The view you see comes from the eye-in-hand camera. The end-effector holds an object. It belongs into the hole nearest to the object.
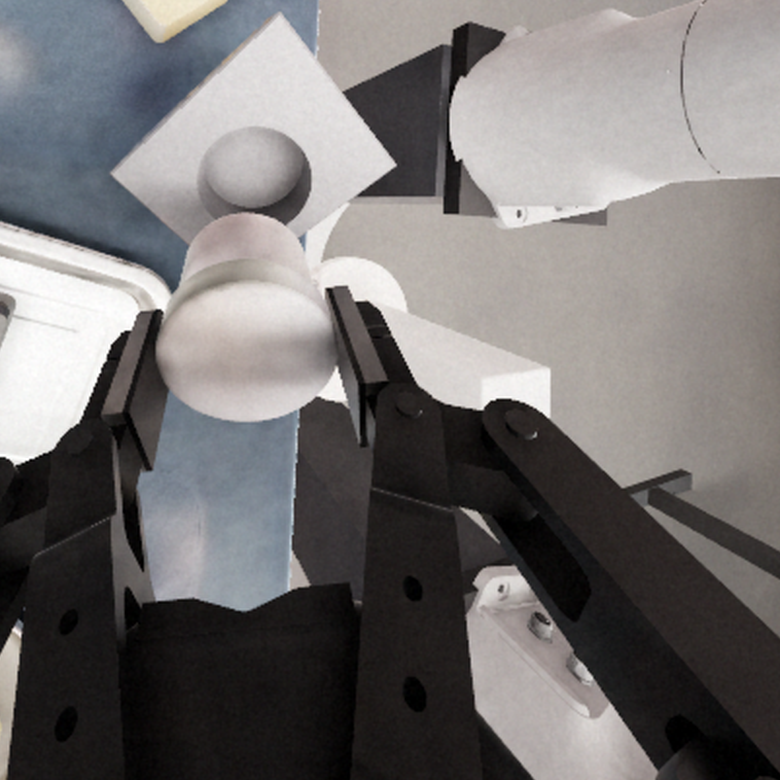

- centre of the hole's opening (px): (254, 183)
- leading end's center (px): (245, 263)
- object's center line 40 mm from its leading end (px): (247, 336)
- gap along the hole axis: 34.0 mm
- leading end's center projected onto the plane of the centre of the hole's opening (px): (245, 224)
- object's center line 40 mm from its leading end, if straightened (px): (246, 337)
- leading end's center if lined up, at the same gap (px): (257, 216)
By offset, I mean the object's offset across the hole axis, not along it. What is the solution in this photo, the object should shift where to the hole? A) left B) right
B
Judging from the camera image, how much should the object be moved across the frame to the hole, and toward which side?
5.2 mm toward the right
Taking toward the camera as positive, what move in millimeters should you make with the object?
20.9 mm
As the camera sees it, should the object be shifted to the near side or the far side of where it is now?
the near side
